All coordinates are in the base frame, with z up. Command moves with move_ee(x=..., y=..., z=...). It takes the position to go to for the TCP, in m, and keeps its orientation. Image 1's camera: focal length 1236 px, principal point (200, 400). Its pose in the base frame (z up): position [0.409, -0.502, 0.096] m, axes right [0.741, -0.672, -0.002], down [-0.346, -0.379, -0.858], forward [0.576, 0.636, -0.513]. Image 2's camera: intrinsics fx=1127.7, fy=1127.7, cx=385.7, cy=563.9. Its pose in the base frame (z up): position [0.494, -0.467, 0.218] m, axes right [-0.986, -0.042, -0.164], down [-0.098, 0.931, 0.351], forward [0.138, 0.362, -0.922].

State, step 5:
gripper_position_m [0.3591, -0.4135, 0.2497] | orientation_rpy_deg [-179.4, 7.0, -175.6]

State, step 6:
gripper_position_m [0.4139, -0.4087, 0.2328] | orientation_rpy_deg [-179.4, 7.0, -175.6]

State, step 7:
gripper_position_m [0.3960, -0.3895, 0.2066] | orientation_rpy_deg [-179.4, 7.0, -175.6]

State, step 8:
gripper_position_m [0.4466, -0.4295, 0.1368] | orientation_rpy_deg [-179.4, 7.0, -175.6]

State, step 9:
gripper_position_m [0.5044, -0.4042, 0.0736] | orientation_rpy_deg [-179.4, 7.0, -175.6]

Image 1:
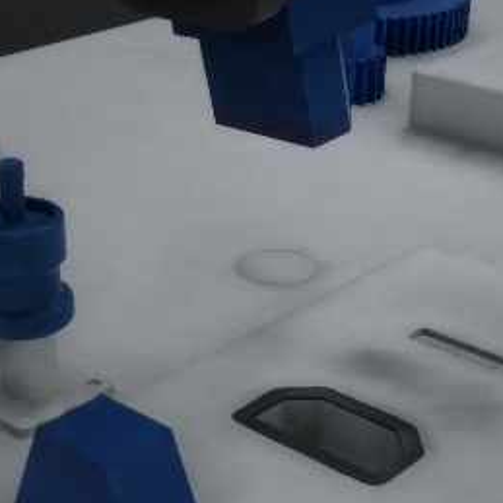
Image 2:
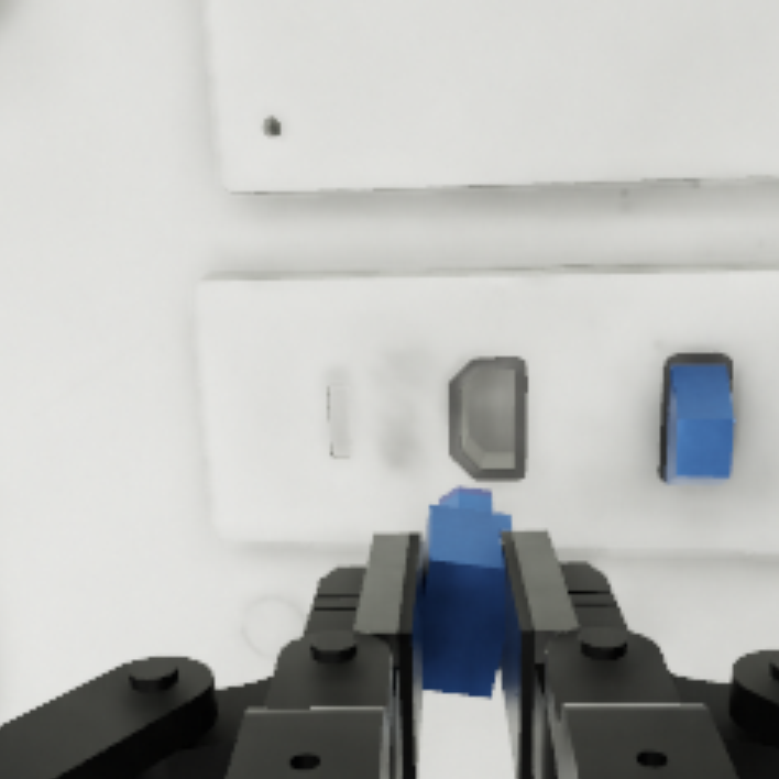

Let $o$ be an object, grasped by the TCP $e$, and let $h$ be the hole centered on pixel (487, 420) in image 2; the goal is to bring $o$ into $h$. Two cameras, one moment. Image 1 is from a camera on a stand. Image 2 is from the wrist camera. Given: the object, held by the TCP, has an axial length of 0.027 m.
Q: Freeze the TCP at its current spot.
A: move_ee(x=0.5044, y=-0.4042, z=0.0736)
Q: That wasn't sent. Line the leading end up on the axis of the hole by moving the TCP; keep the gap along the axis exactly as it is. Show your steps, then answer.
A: Now at [0.5044, -0.4042, 0.0736]
Move by [-0.0011, -0.0106, 0.0000]
x: 0.5044 - 0.0011 = 0.5033
y: -0.4042 - 0.0106 = -0.4148
z: 0.0736 + 0.0000 = 0.0736
Final answer: move_ee(x=0.5033, y=-0.4148, z=0.0736)
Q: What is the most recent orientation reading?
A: [-179.4, 7.0, -175.6]
